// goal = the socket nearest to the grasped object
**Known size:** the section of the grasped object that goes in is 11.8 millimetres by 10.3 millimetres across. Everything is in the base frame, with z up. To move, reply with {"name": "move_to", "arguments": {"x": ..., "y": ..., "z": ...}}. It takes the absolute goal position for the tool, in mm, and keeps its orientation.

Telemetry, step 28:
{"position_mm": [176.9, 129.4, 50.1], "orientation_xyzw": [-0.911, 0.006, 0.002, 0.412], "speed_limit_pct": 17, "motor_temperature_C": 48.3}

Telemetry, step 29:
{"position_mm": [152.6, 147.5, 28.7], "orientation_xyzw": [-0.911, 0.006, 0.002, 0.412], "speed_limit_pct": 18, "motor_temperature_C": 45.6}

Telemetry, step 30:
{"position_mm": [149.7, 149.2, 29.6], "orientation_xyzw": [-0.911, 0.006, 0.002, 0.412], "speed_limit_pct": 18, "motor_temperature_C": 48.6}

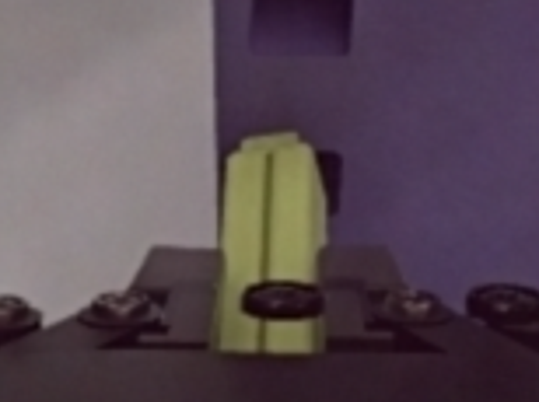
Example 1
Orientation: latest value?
[-0.911, 0.006, 0.002, 0.412]

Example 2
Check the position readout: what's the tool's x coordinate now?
149.7 mm

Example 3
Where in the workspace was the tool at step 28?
[176.9, 129.4, 50.1]
